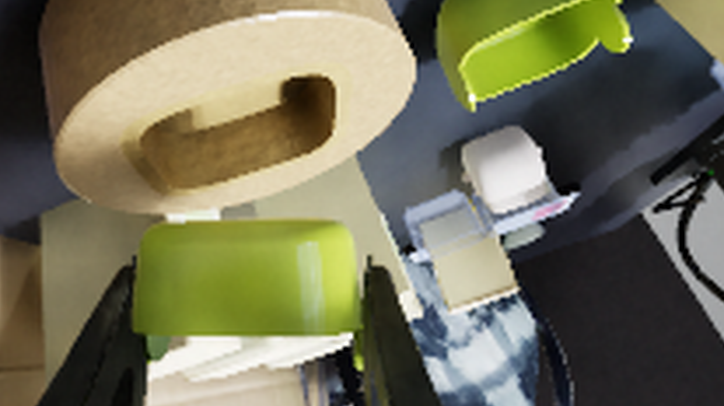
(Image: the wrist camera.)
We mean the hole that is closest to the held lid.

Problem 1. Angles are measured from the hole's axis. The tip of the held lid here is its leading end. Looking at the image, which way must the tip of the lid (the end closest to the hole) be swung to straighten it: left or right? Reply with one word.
left
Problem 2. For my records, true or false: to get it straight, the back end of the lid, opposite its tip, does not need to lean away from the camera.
True
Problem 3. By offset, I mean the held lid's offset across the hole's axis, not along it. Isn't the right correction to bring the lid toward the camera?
No
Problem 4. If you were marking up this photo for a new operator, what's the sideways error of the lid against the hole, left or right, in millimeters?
Left, 4.0 mm
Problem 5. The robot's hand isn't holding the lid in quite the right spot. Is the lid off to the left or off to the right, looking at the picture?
It's off to the left.
